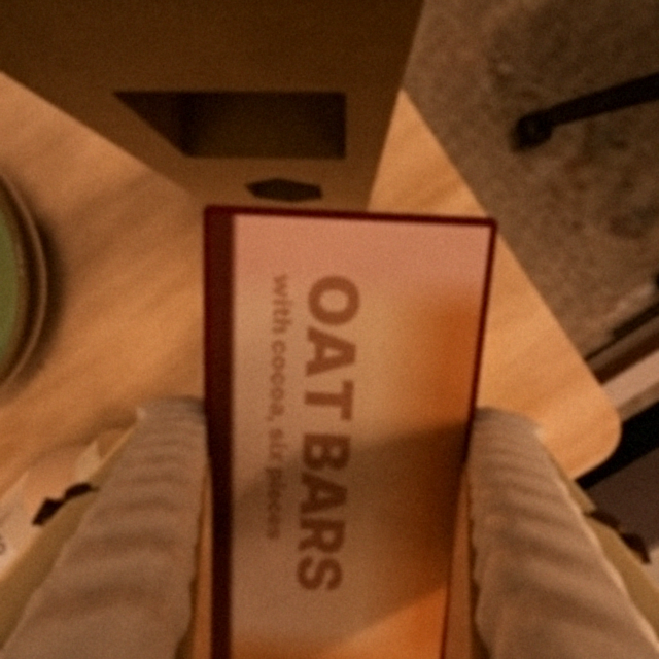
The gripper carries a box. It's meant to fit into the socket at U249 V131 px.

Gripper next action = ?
Tilt the box's rear end 2° toward the camera, pivoting on its leading end. Shift the box 28 mm left and 26 mm away from the camera. Then slide it straight in.
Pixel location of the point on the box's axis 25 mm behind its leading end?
x=341, y=320
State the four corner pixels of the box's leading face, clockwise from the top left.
x=199, y=201, x=502, y=216, x=439, y=240, x=253, y=231
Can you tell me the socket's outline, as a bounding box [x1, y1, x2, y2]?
[108, 90, 346, 159]
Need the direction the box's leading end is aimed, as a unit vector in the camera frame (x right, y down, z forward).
[0.05, -0.99, -0.15]
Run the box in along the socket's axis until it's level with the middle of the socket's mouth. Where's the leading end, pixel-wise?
x=351, y=91
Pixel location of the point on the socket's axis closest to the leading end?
x=249, y=236
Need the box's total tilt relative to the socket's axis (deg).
2
